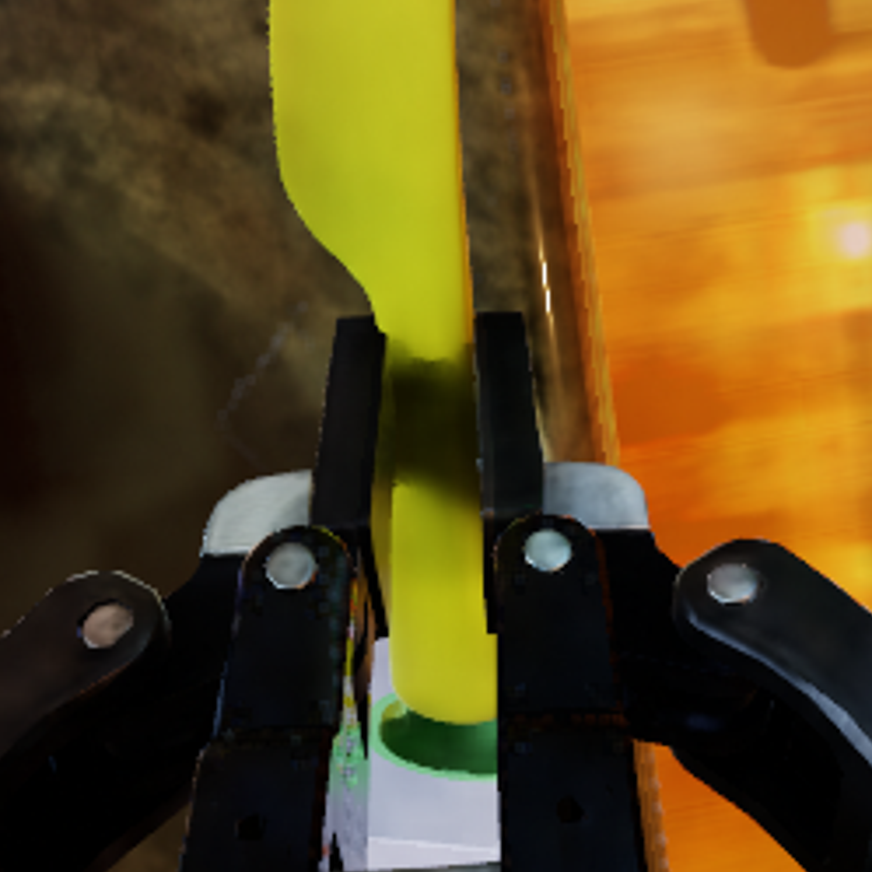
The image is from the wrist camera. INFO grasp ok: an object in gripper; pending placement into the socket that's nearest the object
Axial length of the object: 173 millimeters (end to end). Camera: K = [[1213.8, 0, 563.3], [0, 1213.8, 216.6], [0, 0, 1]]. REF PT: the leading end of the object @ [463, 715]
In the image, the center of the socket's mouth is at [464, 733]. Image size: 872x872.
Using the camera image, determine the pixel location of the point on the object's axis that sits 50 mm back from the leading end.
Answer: [446, 514]

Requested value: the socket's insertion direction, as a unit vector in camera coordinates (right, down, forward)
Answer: [-0.13, 0.81, 0.57]

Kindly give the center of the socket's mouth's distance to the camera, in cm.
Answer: 22.7 cm

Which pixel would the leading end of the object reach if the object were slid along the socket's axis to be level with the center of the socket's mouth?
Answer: [462, 716]

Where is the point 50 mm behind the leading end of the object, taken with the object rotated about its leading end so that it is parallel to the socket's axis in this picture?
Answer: [490, 522]

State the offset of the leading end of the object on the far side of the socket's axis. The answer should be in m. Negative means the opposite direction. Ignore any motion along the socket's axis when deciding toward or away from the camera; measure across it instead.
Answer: +0.003

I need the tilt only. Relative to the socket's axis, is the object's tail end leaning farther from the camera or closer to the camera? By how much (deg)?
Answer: Farther, 1 deg

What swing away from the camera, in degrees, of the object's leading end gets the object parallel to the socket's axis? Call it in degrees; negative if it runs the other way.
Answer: +1

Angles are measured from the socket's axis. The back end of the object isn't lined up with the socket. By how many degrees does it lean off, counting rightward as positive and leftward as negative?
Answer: -8°

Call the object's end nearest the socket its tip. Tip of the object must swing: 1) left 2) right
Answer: 1
